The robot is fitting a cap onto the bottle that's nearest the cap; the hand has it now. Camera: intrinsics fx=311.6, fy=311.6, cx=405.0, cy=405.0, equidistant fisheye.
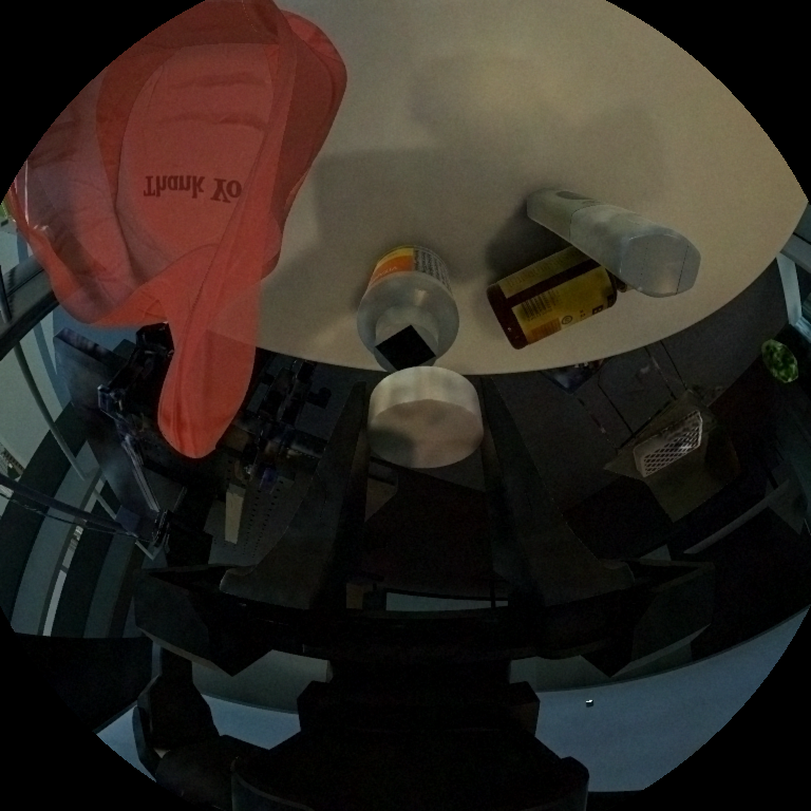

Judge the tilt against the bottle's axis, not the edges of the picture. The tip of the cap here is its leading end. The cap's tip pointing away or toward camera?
toward
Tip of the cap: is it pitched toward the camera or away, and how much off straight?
Toward, 5°
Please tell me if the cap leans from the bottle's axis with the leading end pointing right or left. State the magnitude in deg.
Left, 1 degree
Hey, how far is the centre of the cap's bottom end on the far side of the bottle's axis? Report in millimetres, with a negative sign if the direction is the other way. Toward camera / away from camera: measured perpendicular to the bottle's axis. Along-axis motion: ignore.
-4.7
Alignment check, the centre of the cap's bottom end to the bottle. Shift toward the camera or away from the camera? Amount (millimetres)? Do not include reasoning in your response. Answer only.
Away, 4.7 mm
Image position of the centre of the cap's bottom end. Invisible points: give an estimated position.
(424, 407)
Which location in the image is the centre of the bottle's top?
(405, 351)
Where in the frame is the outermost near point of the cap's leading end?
(427, 366)
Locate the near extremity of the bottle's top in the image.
(406, 322)
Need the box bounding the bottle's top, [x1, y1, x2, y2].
[373, 323, 438, 376]
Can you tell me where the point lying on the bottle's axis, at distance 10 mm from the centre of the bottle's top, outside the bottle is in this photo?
(405, 363)
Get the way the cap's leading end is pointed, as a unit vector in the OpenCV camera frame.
[0.02, -0.75, 0.66]
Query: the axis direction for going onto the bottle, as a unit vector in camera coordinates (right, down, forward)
[0.04, -0.69, 0.72]
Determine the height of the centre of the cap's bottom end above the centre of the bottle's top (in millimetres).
42.5 mm
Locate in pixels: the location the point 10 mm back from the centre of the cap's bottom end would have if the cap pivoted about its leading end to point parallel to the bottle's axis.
(424, 427)
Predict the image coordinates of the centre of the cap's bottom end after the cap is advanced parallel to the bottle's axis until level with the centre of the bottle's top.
(423, 343)
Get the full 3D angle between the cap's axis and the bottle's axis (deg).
5 degrees
